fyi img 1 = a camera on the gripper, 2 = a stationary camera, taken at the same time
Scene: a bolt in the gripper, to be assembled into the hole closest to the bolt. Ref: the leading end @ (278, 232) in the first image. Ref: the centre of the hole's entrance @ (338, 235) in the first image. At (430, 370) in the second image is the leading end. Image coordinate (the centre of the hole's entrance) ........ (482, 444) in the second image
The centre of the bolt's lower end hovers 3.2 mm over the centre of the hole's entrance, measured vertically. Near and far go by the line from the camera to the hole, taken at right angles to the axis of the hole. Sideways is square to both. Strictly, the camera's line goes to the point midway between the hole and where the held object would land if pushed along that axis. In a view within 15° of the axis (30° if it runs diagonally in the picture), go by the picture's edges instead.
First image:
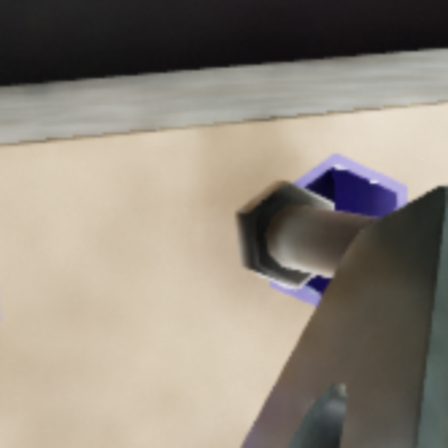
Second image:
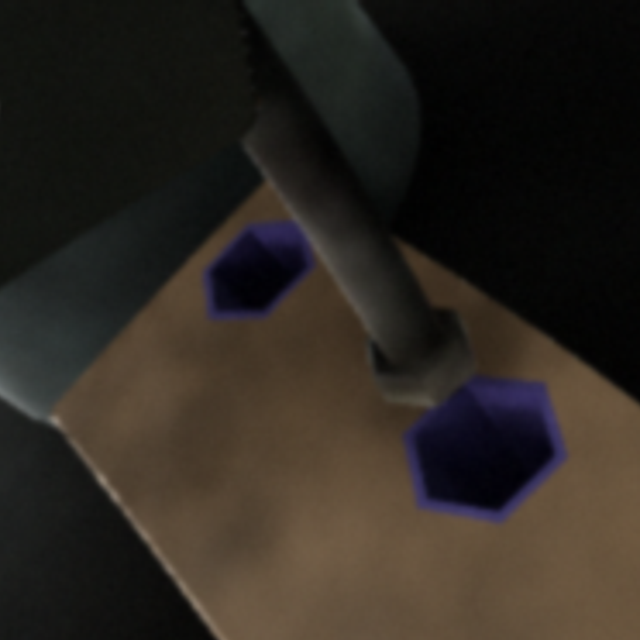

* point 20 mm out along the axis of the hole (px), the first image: (427, 279)
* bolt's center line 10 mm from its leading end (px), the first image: (320, 241)
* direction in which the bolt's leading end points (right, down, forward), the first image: [-0.39, -0.04, 0.92]
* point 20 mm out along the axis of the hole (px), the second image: (365, 295)
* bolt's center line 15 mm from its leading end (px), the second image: (358, 247)
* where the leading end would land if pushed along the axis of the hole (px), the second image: (446, 391)
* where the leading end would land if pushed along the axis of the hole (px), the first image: (266, 226)

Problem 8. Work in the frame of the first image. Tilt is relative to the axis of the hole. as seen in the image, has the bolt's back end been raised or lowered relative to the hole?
it's been raised.

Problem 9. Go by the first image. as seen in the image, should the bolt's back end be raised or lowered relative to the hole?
it should be lowered.

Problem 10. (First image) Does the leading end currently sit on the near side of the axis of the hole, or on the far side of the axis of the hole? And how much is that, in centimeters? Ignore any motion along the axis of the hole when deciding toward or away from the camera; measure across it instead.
0.66 cm to the near side

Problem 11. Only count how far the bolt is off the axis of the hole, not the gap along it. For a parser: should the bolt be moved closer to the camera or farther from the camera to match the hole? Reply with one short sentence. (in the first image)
It should be moved farther from the camera.

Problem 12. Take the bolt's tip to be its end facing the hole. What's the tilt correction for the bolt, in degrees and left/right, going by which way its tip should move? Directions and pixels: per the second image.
6.2° right

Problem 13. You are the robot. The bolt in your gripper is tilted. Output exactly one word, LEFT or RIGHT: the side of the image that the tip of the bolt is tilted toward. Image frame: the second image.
LEFT
